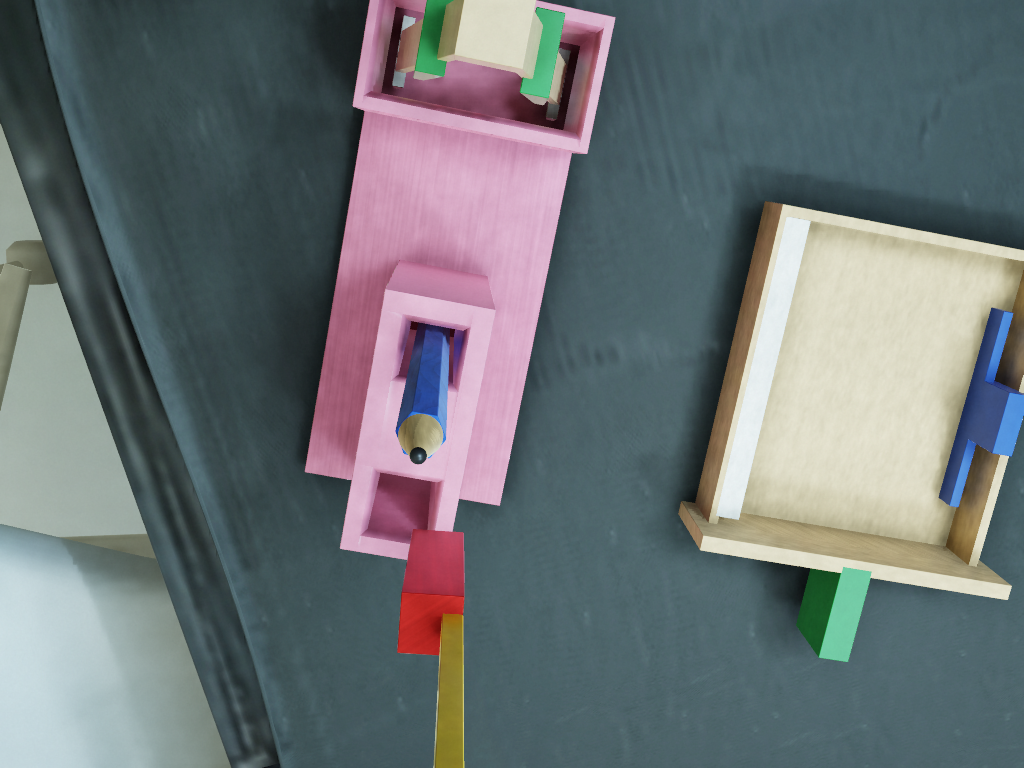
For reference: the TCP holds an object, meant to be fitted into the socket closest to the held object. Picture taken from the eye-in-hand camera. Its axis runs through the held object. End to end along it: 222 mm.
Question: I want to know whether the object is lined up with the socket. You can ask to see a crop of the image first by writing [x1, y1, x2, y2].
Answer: [320, 430, 540, 650]
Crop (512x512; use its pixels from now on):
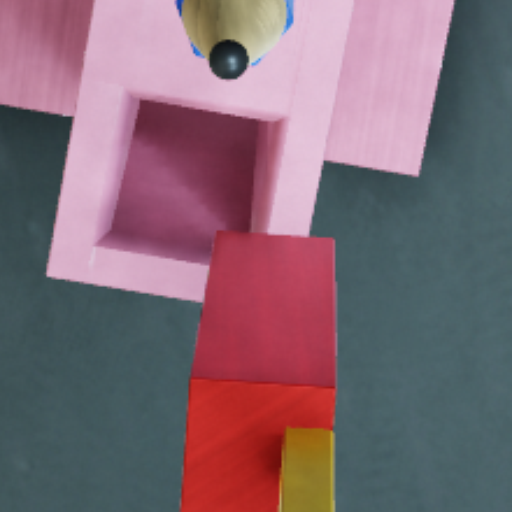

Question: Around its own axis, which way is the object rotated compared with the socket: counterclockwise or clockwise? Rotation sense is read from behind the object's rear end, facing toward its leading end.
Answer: counterclockwise

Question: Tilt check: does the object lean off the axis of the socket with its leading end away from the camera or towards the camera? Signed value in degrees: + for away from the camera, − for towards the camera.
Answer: 5

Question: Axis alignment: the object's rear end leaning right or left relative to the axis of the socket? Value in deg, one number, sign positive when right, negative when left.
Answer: -1

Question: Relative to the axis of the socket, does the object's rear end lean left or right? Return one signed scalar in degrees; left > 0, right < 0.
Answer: 1

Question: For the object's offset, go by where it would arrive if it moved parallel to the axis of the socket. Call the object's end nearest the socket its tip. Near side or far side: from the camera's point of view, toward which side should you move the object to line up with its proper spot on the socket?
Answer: Near side

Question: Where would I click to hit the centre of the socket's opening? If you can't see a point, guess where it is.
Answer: (191, 180)

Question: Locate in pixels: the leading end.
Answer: (270, 291)

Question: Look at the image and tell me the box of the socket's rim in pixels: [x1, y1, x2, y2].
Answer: [96, 89, 286, 269]

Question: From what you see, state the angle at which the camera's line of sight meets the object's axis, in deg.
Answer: 16°

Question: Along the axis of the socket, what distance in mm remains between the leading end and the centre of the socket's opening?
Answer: 26.9 mm

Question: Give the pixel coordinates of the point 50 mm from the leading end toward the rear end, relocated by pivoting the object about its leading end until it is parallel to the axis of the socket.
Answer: (262, 464)

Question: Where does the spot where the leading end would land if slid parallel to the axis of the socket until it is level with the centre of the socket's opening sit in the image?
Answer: (274, 219)

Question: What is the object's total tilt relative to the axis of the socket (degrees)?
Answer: 5°
